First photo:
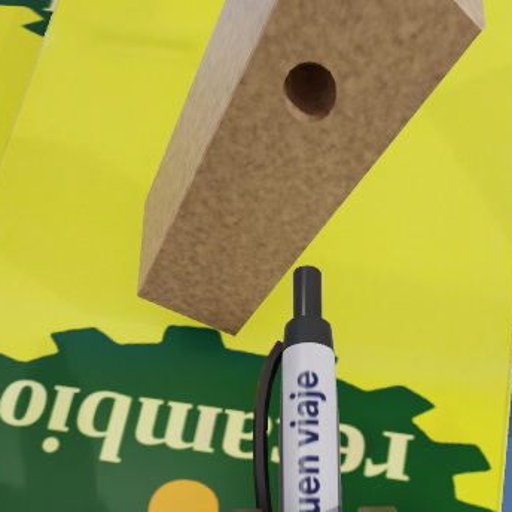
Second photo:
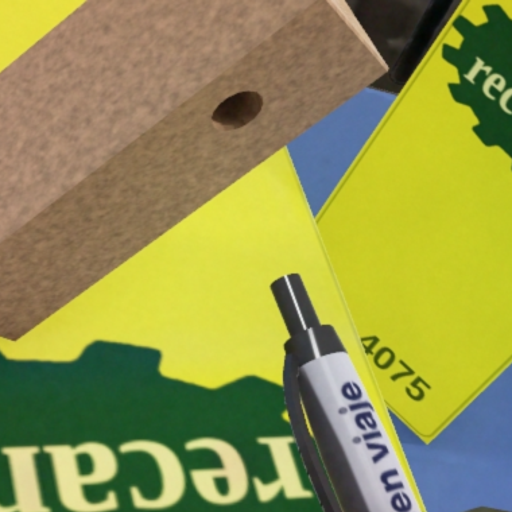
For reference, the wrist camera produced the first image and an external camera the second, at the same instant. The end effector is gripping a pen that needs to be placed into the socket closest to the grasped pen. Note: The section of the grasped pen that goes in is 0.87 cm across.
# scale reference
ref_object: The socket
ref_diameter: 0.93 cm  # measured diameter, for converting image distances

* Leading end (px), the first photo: (307, 274)
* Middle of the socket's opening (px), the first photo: (309, 93)
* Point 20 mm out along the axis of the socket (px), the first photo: (309, 187)
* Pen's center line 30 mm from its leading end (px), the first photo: (309, 439)
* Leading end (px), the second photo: (284, 281)
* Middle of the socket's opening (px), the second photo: (237, 111)
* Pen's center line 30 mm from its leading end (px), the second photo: (357, 455)
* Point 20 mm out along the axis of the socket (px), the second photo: (287, 203)
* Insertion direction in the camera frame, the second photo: [-0.37, -0.80, 0.47]
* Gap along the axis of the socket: 2.88 cm
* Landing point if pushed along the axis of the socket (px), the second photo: (214, 147)
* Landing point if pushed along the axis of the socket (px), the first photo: (307, 145)
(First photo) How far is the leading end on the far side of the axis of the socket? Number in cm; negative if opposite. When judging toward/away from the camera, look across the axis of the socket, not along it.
0.88
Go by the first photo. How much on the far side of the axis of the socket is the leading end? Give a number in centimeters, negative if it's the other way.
0.88
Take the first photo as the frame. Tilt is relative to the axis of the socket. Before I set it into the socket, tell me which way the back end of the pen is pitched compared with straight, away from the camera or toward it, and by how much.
Away from the camera by 8°
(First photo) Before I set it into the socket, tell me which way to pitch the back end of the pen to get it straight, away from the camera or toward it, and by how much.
Toward the camera by 8°
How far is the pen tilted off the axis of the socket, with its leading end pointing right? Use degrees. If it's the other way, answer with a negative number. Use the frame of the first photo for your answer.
-1
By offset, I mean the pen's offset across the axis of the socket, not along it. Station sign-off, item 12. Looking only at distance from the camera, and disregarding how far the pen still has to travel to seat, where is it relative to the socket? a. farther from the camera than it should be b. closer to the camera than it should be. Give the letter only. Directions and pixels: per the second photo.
a
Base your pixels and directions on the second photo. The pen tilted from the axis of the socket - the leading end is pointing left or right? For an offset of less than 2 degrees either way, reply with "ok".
Right
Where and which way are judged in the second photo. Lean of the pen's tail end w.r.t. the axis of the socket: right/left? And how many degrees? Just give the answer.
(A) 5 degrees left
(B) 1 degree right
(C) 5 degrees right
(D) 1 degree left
A
